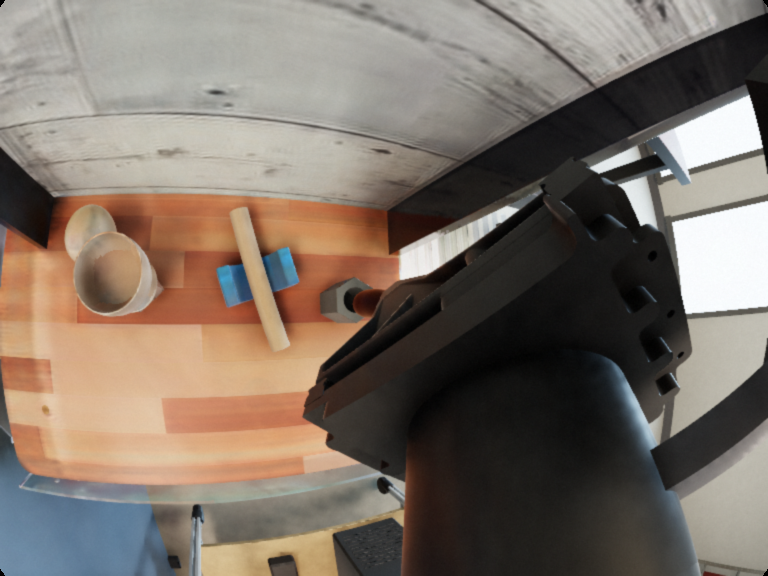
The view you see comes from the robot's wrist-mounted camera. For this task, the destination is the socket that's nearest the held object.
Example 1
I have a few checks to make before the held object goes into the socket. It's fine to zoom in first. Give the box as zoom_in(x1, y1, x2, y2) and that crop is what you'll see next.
zoom_in(300, 260, 400, 360)
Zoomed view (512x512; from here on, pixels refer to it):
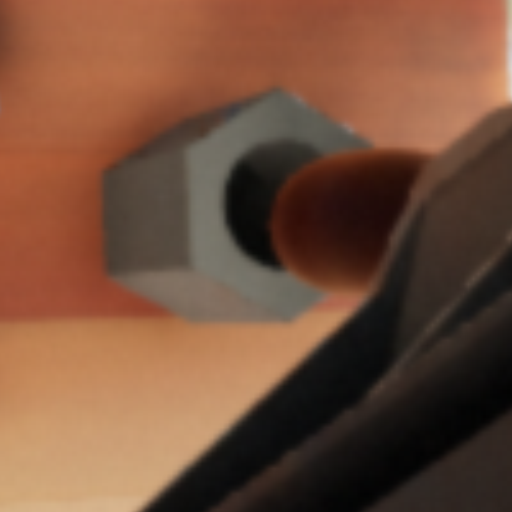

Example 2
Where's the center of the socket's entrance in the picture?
[285, 204]

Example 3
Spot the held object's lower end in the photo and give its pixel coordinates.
[328, 225]

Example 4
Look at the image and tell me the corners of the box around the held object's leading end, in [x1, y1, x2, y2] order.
[267, 162, 386, 289]

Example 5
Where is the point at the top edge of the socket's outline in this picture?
[275, 138]

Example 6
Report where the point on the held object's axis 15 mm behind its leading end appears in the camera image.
[372, 223]

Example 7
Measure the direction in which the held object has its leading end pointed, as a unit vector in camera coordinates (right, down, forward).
[-0.43, 0.06, 0.90]

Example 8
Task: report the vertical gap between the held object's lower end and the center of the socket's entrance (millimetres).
25.6

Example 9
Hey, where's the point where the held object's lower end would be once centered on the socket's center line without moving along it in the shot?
[356, 191]

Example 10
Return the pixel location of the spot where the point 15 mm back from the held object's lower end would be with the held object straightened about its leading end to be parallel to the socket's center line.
[375, 219]

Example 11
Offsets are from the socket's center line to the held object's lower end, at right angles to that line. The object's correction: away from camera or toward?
Away from the camera.

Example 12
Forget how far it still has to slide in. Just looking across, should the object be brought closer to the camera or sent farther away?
farther away
